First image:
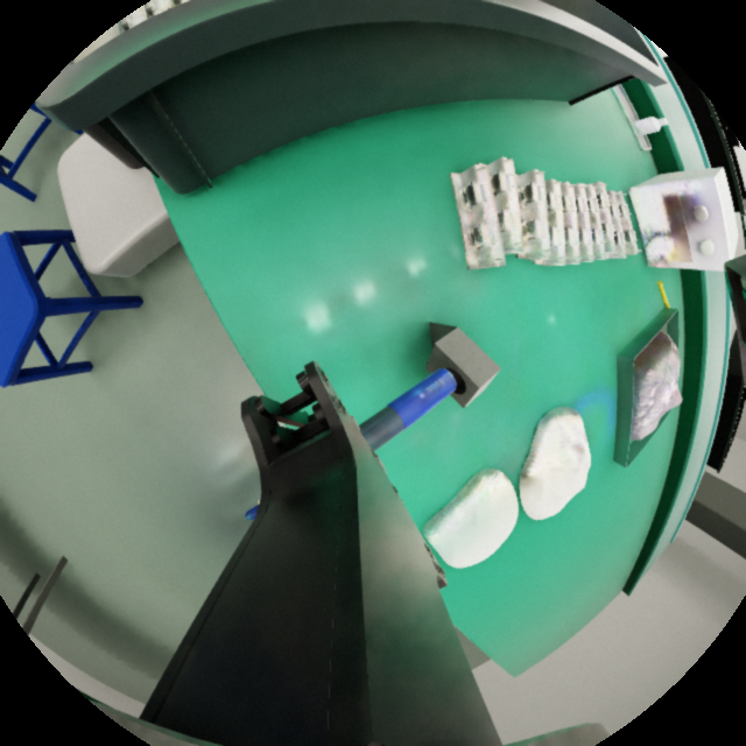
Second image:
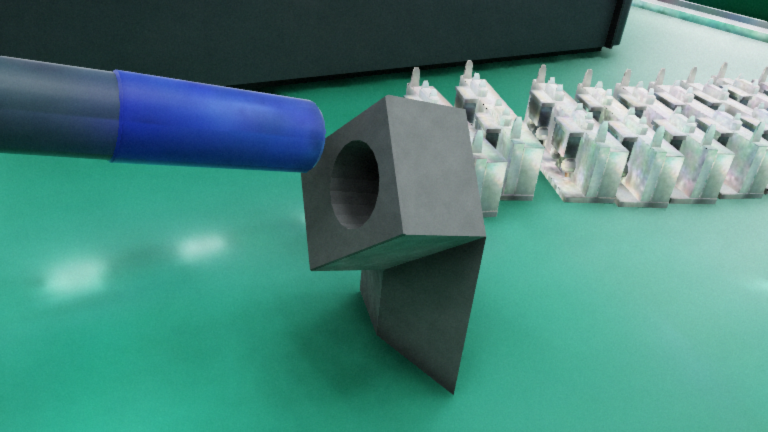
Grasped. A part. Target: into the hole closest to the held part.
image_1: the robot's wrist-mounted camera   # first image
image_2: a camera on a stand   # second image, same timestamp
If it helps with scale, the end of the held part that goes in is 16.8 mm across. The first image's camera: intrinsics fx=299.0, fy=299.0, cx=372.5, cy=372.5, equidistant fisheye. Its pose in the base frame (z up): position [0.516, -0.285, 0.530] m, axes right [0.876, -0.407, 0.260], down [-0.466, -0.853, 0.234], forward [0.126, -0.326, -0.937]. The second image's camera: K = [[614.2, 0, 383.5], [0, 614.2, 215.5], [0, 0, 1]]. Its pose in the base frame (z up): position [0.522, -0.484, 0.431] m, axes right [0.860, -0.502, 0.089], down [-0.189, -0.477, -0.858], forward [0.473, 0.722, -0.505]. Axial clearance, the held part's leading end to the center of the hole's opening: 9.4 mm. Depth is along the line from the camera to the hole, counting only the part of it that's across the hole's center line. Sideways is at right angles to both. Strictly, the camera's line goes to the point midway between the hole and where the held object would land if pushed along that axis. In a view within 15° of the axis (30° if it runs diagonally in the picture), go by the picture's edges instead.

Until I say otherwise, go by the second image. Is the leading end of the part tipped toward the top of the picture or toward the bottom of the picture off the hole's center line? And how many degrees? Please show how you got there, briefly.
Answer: Leading end at (309, 137)
50 mm back along its center line: (65, 112)
If it were straight, that would be at (66, 106)
The difference has a component of 5.7 px toward the bottom of the picture
At about 5.56 px/mm, that's 5.7 / 5.56 = 1.0 mm
Its tail end leans asin(1.0 / 50) = 1° that way, so its leading end points toward the top of the picture
=> 1° up

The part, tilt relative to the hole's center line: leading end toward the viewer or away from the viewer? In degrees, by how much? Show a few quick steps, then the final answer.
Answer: If it were straight, the part would be seen about 62° from end-on
It's seen about 62° from end-on
Its tail end leans 62 - 62 = 0°
=> 0°

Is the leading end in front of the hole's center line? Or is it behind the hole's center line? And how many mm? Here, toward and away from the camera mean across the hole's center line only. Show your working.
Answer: The second image: leading end at (309, 137), hole at (353, 184)
The first image: leading end at (447, 378), hole at (454, 381)
Let g be the gap along the axis, d the offset away from the second image's camera, and s the offset downward in the second image
s ≈ -9.8 mm
In the second image it looks 10.7 mm out along the axis: 0.84 g + 0.54 d + 0.02 s = 10.7
In the first image it looks -3.7 mm across the axis (down is positive): -0.98 d - 0.19 s = -3.7
Solving: g = 9.3 mm, d = 5.7 mm
=> 5.7 mm behind
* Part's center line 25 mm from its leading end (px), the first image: (418, 401)
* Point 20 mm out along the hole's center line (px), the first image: (433, 398)
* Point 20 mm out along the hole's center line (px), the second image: (274, 178)
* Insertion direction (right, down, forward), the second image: [0.81, 0.04, 0.59]
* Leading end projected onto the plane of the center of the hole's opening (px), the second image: (344, 141)
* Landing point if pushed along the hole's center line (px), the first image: (457, 371)

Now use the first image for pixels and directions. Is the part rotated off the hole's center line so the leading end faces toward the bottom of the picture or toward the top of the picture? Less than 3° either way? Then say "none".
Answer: none
